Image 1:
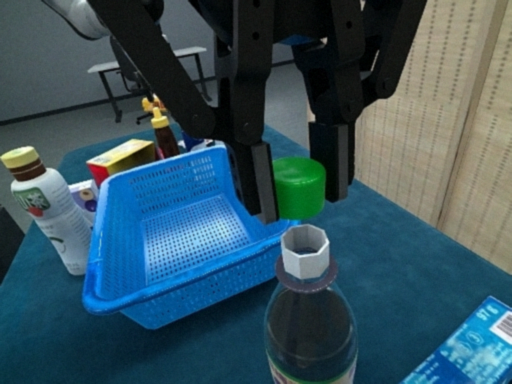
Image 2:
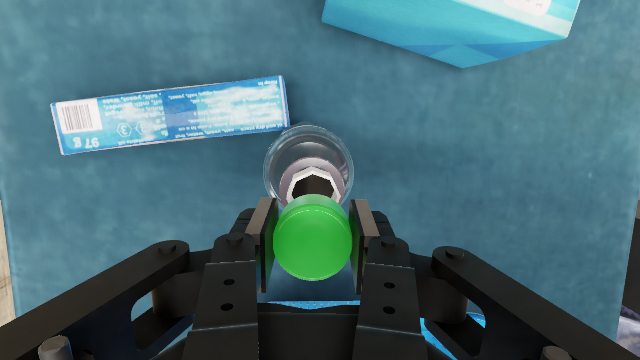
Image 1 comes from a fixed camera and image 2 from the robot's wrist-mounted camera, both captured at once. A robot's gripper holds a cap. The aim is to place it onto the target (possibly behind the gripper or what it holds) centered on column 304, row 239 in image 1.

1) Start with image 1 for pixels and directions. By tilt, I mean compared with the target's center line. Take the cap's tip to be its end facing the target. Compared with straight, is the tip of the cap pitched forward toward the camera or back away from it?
The tip is pitched forward toward the camera.
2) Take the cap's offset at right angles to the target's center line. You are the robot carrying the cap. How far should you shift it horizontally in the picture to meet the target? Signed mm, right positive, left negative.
+4.0 mm
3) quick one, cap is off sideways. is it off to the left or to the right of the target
to the left
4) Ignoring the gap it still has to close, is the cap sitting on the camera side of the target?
No
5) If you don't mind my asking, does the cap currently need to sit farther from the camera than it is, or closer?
closer
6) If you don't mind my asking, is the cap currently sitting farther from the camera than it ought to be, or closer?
farther
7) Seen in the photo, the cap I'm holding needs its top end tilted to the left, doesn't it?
Yes
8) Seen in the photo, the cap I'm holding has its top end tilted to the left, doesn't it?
No
